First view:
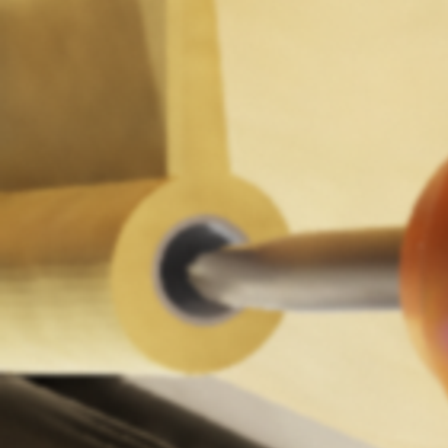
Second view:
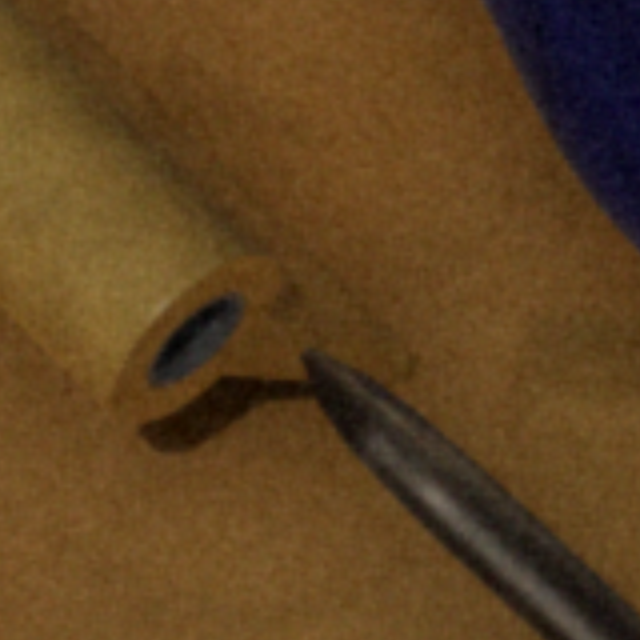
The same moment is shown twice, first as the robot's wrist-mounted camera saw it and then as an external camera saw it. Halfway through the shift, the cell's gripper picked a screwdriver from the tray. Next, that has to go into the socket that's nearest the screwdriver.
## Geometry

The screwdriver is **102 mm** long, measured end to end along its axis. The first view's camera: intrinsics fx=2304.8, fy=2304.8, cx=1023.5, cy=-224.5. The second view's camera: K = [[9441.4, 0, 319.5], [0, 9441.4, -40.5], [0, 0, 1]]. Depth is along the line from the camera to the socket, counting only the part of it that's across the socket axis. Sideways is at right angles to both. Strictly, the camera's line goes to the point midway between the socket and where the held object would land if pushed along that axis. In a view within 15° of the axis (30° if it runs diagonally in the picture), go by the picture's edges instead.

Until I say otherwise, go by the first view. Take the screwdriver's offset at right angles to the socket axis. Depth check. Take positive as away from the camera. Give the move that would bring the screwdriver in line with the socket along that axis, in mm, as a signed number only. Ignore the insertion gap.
+4.9

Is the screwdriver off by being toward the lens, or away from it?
Toward the lens, 4.9 mm.

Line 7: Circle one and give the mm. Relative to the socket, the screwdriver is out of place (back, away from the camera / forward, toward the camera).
Forward, toward the camera, 4.9 mm
